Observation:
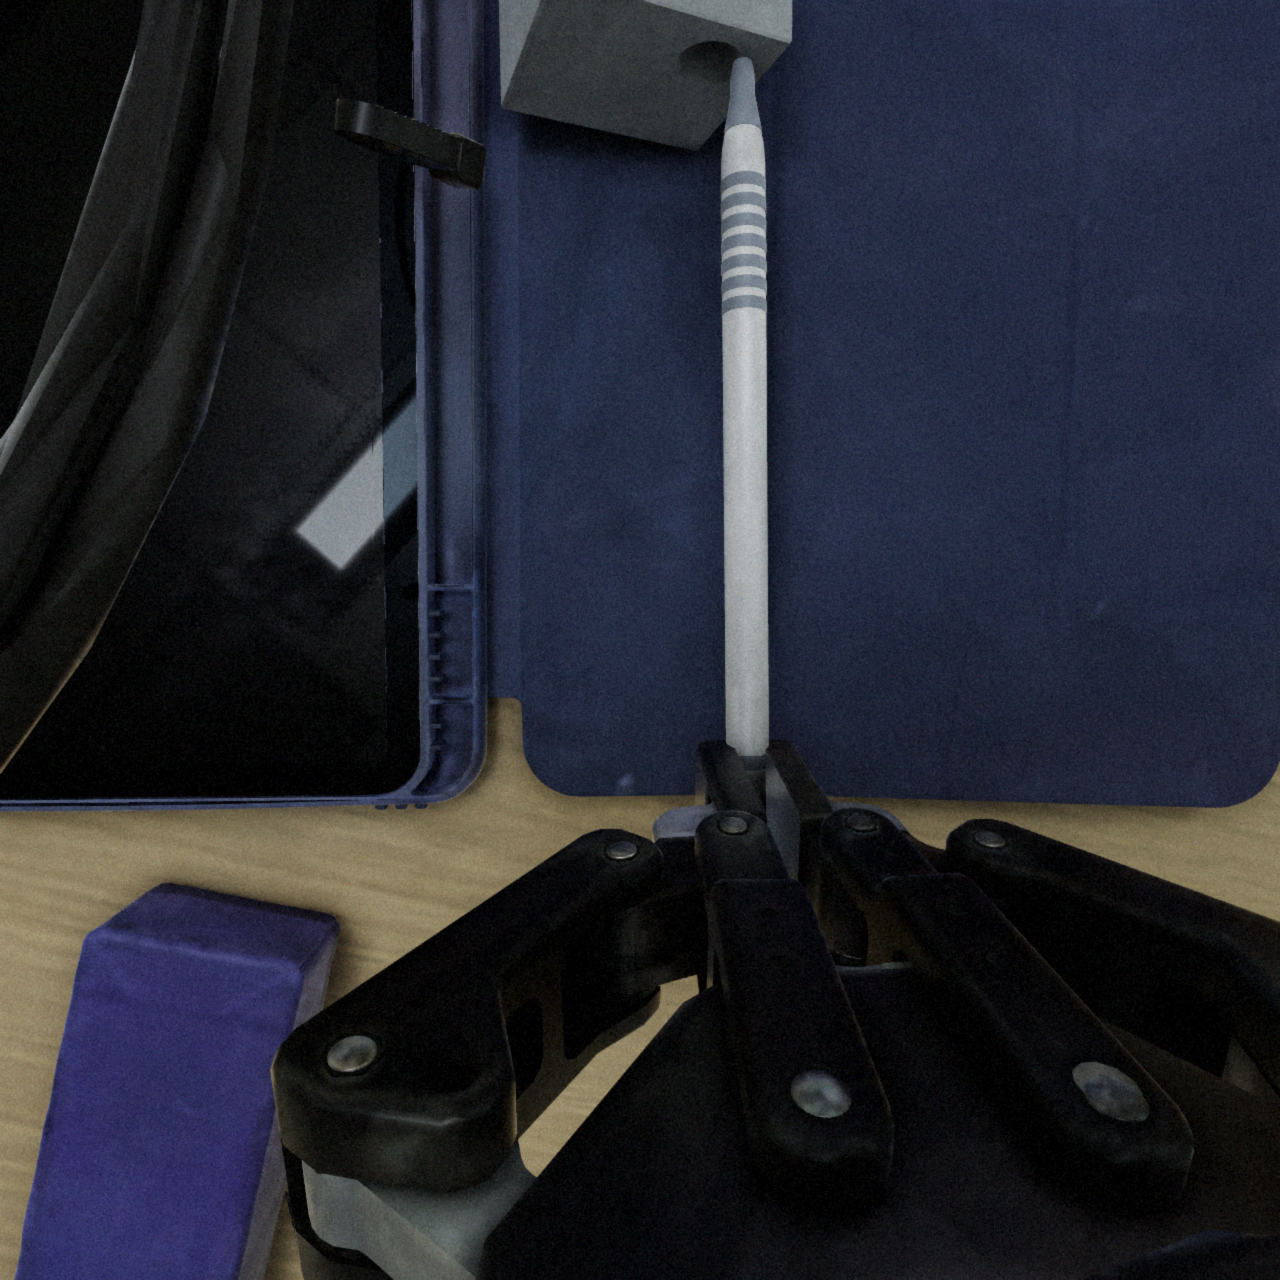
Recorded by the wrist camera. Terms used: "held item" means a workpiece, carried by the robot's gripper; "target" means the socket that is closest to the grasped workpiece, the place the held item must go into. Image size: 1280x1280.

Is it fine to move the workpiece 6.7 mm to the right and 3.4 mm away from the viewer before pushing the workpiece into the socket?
Not yet. That move goes the wrong way. Shift the workpiece 6.7 mm to the left and 3.4 mm away from the viewer. Then guide it straight in.

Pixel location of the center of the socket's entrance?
(709, 63)

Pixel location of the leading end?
(742, 60)

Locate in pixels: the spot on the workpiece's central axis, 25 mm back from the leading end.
(743, 187)

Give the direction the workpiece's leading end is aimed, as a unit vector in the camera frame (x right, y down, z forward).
[-0.02, -1.00, -0.04]

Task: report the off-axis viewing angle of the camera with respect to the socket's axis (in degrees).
58

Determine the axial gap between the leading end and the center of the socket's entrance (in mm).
2.0

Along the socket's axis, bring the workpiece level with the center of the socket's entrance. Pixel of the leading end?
(742, 50)

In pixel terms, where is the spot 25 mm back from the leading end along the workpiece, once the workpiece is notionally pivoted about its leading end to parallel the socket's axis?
(742, 189)

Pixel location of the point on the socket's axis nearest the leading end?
(709, 74)
